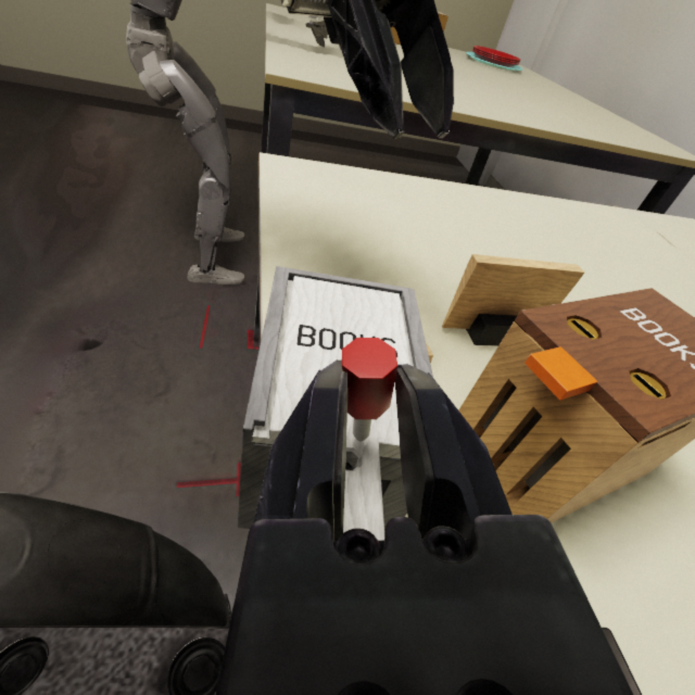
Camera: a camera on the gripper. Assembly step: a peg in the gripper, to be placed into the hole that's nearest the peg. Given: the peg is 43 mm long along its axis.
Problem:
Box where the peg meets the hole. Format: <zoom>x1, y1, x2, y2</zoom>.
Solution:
<zoom>310, 370, 440, 500</zoom>
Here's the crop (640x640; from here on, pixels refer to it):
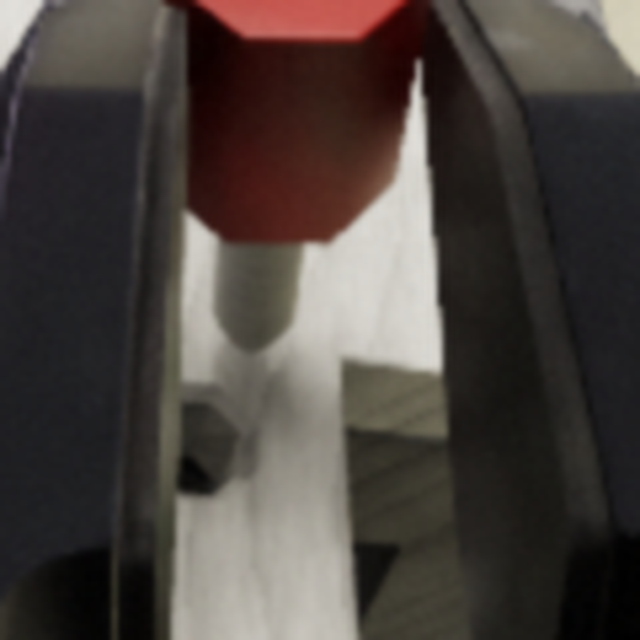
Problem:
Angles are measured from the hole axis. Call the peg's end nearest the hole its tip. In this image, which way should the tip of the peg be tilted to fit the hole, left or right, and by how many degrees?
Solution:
Left, 8 degrees
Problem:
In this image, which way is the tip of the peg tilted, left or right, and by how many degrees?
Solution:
Right, 8 degrees
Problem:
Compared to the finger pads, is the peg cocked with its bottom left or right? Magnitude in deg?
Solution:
left, 3°
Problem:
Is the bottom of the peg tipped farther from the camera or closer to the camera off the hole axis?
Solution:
farther
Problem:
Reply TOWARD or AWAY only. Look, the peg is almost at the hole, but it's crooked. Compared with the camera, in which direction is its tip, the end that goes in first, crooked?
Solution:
AWAY
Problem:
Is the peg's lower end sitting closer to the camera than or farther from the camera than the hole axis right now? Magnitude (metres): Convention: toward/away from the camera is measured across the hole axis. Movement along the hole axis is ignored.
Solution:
farther, 0.008 m
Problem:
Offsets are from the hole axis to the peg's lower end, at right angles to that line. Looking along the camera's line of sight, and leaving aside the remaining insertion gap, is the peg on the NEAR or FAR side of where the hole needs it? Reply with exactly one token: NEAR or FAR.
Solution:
FAR
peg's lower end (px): (250, 335)
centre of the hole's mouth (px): (193, 439)
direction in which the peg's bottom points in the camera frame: [-0.03, 0.68, 0.73]
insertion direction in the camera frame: [-0.20, 0.71, 0.67]
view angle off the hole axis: 34°
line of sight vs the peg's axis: 31°
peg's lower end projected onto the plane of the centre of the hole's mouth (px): (240, 360)
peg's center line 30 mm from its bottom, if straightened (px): (360, 55)
